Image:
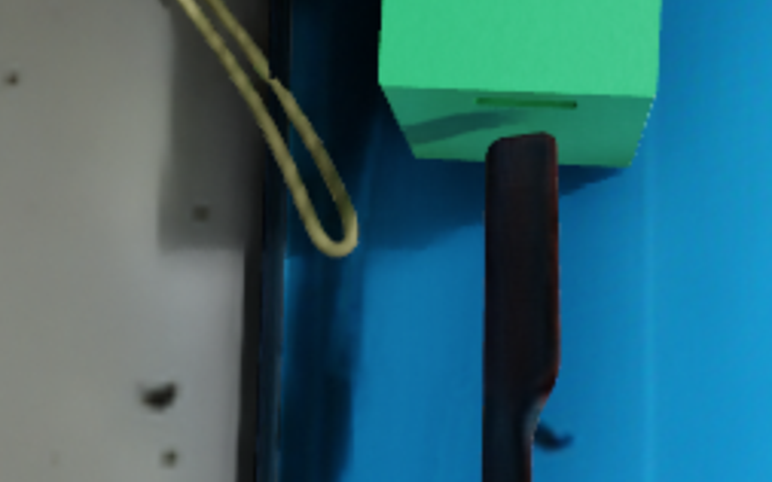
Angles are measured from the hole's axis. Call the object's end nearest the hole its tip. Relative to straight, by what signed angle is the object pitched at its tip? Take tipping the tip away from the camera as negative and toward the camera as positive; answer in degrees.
-7°
